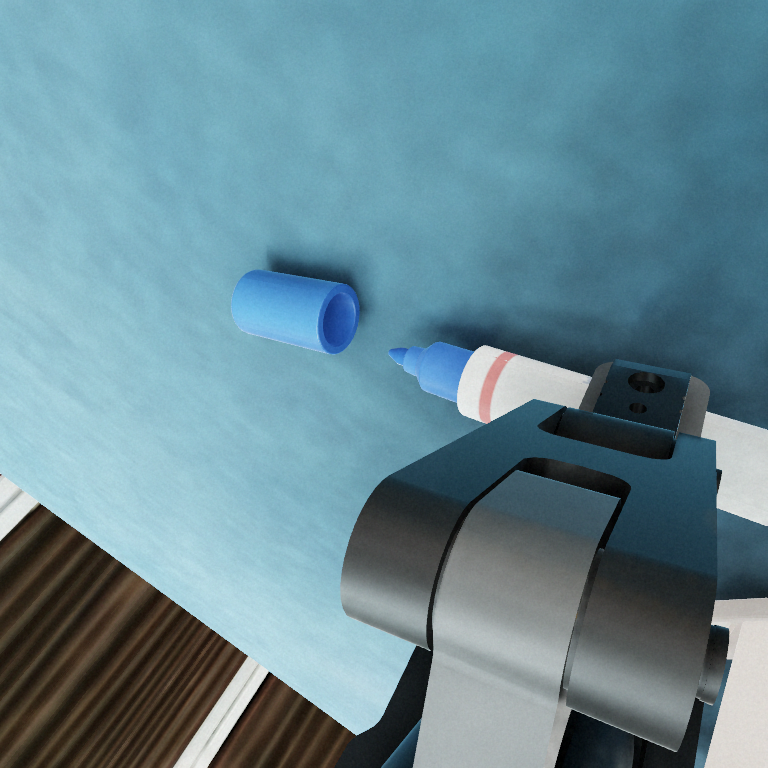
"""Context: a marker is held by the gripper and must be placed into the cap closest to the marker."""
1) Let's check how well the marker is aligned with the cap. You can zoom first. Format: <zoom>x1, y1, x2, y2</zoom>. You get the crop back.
<zoom>250, 220, 520, 490</zoom>
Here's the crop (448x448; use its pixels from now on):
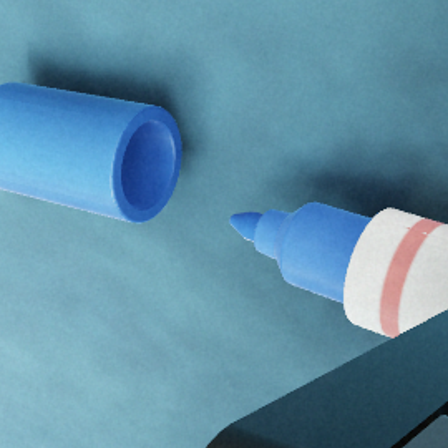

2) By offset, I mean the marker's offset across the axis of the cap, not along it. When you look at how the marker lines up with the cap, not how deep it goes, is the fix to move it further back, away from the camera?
No

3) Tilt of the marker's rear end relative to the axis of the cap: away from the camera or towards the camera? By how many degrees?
Towards, 0.7°

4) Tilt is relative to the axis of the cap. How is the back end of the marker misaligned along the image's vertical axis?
Tilted down

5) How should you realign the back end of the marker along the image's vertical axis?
Tilt it up
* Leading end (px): (231, 219)
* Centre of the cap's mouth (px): (149, 165)
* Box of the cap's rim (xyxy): [122, 122, 174, 208]
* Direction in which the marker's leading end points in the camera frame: [-0.81, -0.30, 0.50]
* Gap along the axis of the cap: 13 mm
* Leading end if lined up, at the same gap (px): (217, 180)
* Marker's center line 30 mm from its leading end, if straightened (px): (405, 259)
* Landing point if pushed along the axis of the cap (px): (164, 203)
